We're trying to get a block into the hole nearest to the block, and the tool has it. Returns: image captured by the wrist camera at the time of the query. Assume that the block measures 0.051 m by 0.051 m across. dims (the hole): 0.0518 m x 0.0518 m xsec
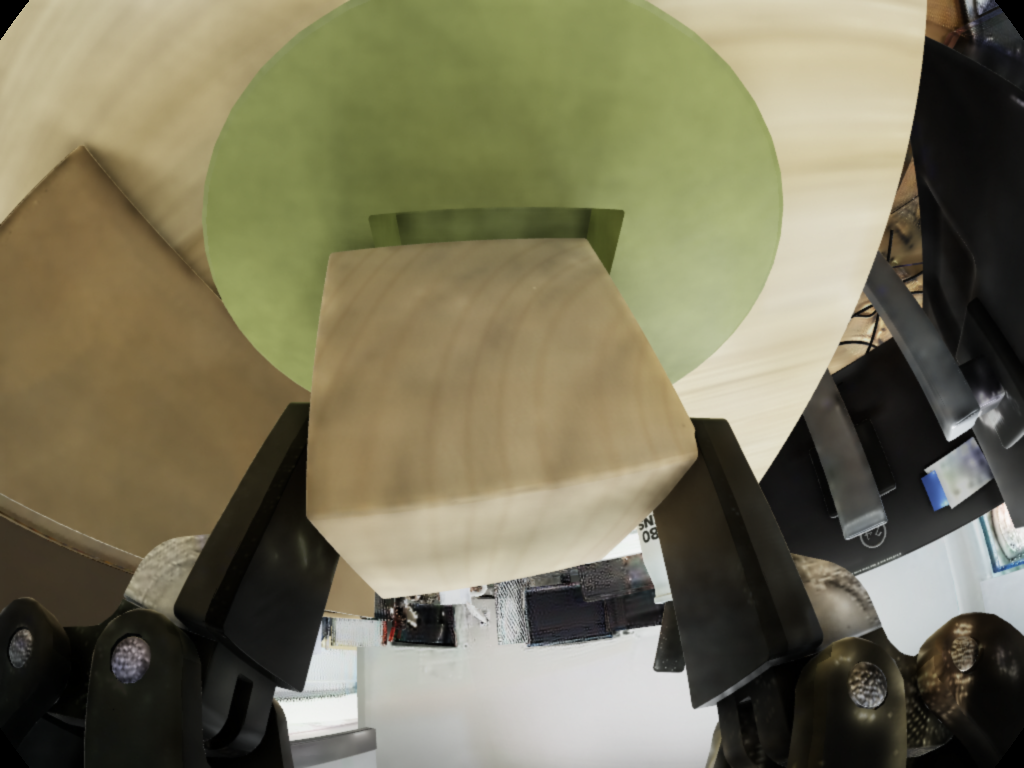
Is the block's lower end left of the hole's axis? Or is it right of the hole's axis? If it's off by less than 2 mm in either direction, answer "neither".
left

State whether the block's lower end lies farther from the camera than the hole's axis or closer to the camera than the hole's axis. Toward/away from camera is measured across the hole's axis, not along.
farther

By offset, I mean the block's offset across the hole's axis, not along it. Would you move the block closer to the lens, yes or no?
Yes

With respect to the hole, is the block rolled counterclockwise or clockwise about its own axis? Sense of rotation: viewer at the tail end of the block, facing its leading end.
clockwise

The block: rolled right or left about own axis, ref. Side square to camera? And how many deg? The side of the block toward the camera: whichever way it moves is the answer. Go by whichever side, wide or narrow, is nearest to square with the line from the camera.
right, 9°

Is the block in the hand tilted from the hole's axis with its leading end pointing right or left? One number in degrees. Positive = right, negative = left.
-9
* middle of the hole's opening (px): (497, 299)
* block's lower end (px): (459, 333)
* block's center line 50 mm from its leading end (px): (505, 547)
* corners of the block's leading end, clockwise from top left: (328, 251), (587, 236), (546, 389), (367, 410)
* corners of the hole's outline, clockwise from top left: (367, 215), (625, 209), (586, 361), (407, 368)
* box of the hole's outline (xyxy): [367, 209, 625, 368]
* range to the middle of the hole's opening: 10.2 cm
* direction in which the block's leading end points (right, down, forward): [-0.22, -0.77, 0.59]
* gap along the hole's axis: 8.0 mm
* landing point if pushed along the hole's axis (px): (460, 308)
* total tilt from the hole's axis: 10°
